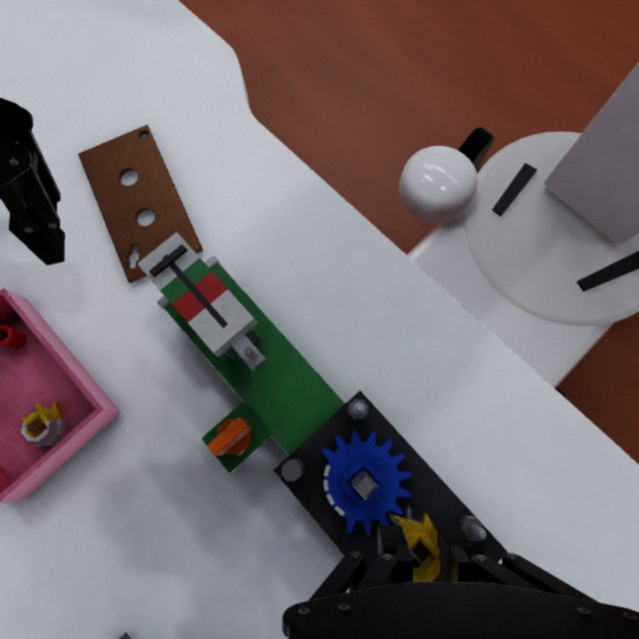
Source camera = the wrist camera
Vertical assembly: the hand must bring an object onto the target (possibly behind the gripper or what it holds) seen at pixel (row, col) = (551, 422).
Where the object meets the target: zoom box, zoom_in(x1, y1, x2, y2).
zoom_in(350, 490, 470, 610)
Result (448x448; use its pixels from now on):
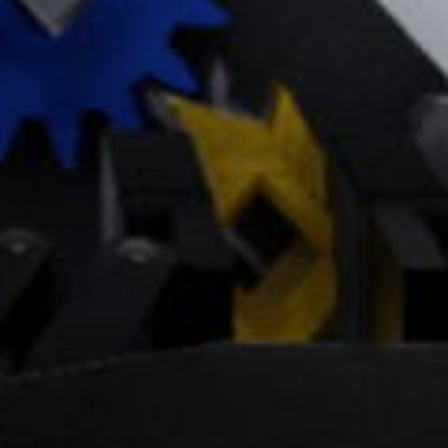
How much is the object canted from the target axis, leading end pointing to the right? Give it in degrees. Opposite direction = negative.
0
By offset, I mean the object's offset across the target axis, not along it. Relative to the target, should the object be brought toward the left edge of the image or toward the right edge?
It should be brought toward the right edge.
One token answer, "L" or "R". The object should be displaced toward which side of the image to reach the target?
R
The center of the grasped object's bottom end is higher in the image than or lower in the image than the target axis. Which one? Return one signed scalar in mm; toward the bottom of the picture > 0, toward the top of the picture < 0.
-0.4
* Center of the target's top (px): [268, 229]
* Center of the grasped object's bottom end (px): [242, 229]
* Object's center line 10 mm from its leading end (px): [258, 249]
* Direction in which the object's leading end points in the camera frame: [0.03, 0.24, 0.97]
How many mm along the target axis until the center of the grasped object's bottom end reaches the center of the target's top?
Hard to tell when looking along the axis: roughly 0 to 21 mm. A look from the side would help.
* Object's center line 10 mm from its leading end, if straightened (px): [258, 250]
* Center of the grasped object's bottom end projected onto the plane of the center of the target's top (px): [240, 225]
